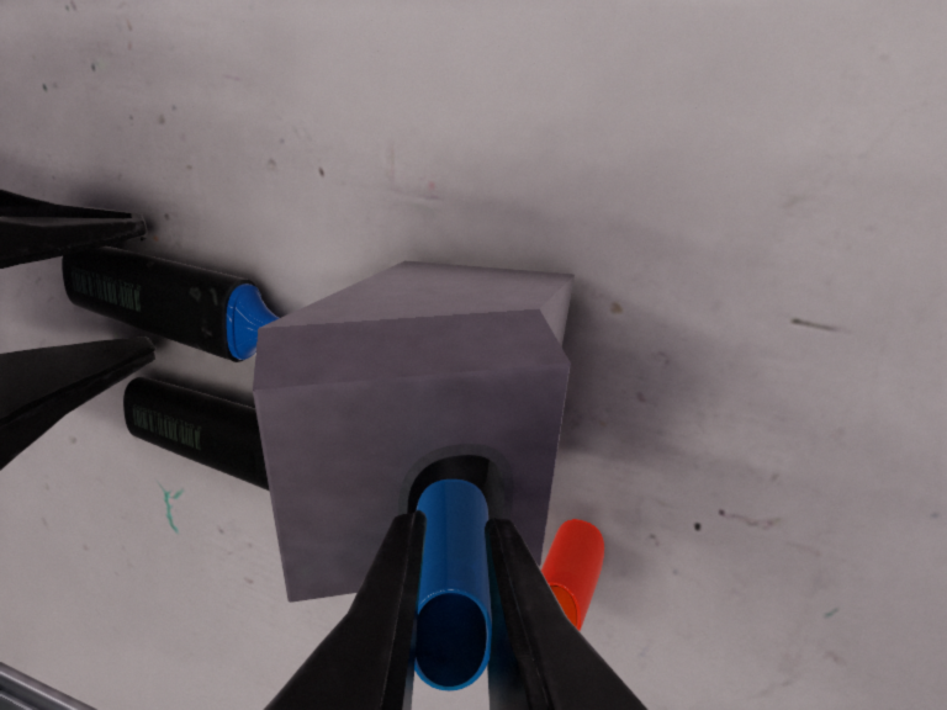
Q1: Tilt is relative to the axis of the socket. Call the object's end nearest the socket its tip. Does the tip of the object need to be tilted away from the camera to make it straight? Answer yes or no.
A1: no
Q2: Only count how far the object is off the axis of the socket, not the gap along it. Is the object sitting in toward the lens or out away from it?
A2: out
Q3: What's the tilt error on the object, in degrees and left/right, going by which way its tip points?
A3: 9.4° right
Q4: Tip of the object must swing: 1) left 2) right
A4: 1
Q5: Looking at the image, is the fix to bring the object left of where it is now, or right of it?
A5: The fix is to bring it right.
